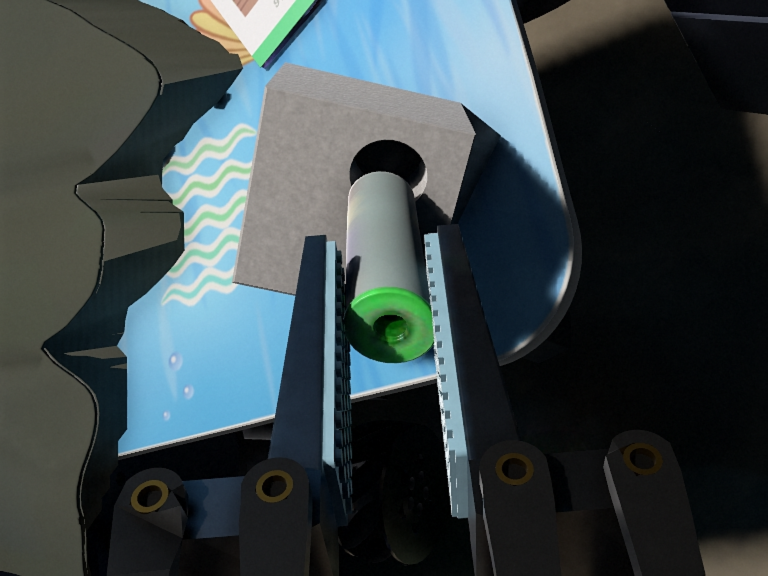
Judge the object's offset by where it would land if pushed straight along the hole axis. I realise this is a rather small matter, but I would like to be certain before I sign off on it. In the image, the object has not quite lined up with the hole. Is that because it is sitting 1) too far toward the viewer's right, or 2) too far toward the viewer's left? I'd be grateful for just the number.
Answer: 2
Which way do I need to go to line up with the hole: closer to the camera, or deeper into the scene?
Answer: Closer to the camera.
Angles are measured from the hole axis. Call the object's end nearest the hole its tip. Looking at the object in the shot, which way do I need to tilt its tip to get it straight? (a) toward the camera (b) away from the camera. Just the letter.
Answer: b
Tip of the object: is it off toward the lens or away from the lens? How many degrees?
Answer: Toward the lens, 8°
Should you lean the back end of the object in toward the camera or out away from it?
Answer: toward
